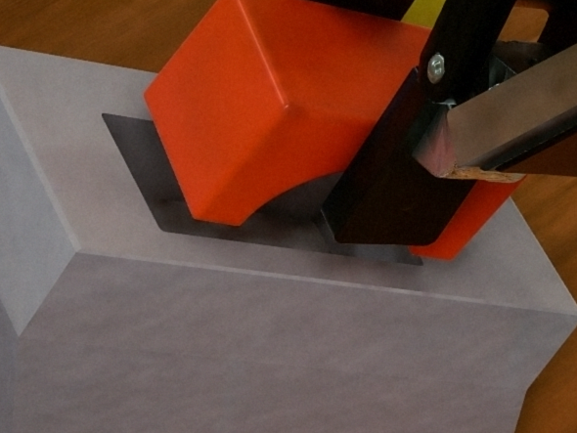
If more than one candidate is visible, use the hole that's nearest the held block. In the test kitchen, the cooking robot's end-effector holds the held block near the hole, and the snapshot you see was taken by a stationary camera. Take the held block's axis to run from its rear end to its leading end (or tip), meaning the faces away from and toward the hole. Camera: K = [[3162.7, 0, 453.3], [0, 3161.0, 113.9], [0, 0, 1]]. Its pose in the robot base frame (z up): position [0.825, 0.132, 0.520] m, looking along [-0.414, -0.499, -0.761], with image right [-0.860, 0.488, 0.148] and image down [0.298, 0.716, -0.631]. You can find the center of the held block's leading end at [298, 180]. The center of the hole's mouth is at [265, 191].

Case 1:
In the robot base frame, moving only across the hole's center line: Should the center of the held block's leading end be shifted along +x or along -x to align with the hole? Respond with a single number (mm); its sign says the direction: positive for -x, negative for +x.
0.8

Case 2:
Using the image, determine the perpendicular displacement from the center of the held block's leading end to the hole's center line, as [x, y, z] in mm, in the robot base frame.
[-0.8, -5.5, -0.7]

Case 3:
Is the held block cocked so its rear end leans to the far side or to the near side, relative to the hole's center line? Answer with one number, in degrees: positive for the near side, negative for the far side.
3

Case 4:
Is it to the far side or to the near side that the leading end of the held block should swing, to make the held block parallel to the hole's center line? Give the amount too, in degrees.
3 deg to the near side

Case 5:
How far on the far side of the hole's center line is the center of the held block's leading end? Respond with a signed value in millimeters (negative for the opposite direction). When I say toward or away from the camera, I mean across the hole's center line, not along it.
-4.2

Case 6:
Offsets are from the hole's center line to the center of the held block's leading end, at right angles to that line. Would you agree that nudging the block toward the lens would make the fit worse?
Yes

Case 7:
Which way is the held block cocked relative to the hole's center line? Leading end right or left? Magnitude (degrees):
5 deg left

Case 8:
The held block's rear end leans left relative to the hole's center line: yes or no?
no

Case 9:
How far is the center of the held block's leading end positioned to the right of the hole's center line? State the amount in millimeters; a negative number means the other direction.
3.7

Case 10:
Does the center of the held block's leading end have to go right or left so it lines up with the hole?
left

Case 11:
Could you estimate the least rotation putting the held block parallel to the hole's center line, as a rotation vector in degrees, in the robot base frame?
[5, 0, 3]

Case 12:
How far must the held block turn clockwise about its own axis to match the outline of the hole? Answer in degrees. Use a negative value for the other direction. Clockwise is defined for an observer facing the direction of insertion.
-1

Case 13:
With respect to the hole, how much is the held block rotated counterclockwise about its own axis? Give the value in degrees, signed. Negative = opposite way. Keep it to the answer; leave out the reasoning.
-1
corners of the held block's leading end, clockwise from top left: [139, 93], [396, 143], [452, 264], [191, 221]
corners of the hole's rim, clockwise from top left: [99, 112], [360, 154], [425, 266], [160, 231]
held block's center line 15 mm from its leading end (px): [345, 125]
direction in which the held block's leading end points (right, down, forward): [-0.58, 0.65, 0.49]
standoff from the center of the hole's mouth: 8.0 mm
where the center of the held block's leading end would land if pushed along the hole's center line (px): [276, 212]
